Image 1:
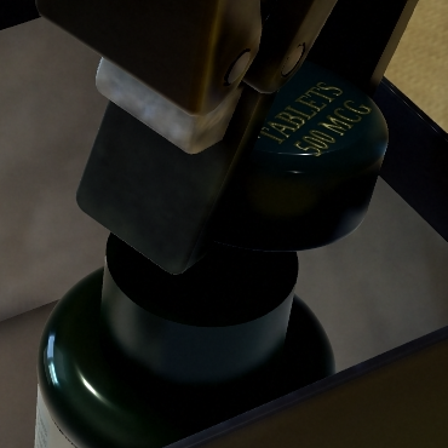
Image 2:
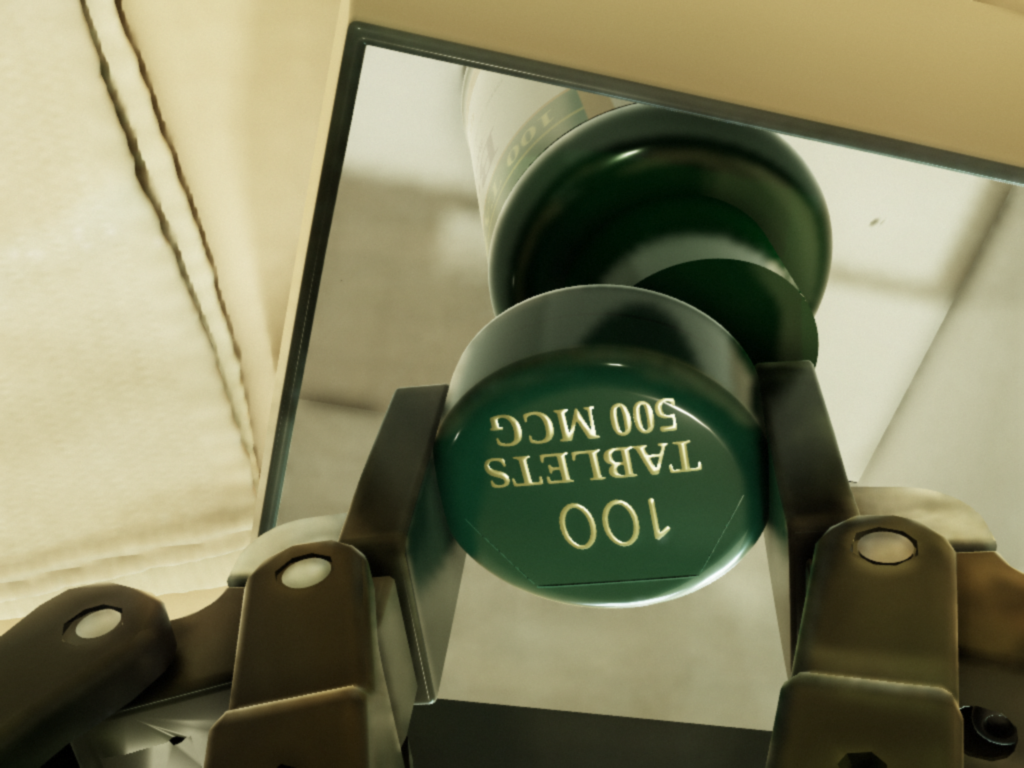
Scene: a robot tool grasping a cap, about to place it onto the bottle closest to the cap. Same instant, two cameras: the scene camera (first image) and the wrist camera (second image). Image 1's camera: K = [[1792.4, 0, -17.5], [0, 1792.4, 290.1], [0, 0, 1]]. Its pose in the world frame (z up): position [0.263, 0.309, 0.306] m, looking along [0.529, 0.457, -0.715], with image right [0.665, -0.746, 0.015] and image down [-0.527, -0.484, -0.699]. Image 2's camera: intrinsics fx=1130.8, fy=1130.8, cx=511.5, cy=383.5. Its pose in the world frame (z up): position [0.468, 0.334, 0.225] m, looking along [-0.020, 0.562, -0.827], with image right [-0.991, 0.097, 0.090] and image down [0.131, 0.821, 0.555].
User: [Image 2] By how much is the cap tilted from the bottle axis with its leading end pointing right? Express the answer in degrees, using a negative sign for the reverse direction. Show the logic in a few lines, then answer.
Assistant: Leading end at (604, 414)
10 mm back along its center line: (601, 467)
If it were straight, that would be at (618, 463)
The difference has a component of 17.2 px left
At about 8.49 px/mm, that's 17.2 / 8.49 = 2.0 mm
Its back end leans asin(2.0 / 10) = 12° that way, so its leading end points right
Answer: +12
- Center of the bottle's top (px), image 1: (202, 256)
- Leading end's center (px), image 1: (246, 185)
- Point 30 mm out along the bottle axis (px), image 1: (222, 112)
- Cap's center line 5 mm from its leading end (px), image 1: (252, 158)
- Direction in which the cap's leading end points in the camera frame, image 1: [-0.12, 0.81, 0.58]
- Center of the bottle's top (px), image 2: (700, 365)
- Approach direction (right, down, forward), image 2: [-0.09, -0.56, 0.83]
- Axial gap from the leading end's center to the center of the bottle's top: 5.4 mm
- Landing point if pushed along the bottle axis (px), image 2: (598, 390)
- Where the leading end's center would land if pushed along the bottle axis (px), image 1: (242, 209)
